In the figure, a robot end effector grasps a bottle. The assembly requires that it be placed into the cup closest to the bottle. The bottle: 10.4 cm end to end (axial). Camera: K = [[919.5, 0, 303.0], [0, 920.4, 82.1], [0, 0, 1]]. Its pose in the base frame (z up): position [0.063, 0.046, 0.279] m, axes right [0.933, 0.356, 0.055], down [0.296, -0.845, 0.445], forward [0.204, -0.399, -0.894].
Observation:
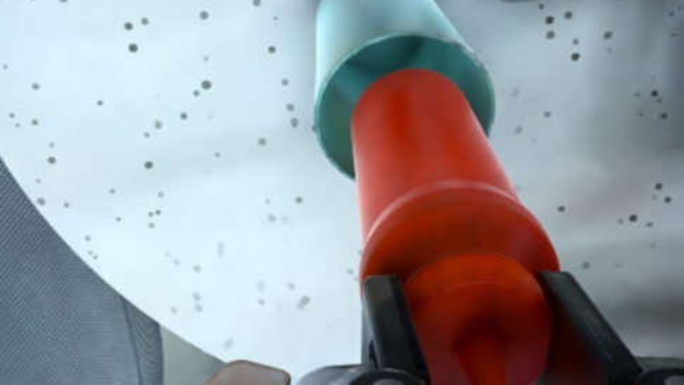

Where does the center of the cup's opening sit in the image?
(405, 115)
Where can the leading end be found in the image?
(410, 121)
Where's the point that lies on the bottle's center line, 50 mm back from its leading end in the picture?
(440, 222)
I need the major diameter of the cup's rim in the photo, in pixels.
174 px
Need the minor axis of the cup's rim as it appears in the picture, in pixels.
150 px
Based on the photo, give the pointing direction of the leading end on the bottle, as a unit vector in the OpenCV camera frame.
[-0.02, -0.39, 0.92]
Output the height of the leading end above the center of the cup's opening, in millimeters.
3.6 mm
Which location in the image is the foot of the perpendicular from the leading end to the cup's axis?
(407, 122)
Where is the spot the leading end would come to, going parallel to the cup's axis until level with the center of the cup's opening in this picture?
(407, 114)
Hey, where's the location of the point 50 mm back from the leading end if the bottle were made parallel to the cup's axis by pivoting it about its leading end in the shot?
(447, 235)
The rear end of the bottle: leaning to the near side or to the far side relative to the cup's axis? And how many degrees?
Near side, 4 degrees
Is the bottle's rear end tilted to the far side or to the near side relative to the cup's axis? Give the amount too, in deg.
Near side, 4 degrees
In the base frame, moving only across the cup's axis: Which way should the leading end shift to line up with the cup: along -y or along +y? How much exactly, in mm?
-y, 0.4 mm
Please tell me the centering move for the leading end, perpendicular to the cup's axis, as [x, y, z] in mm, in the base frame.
[-0.6, -0.4, 0.0]
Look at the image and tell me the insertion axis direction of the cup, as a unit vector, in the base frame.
[0.00, 0.00, -1.00]
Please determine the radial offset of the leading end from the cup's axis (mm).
0.7 mm
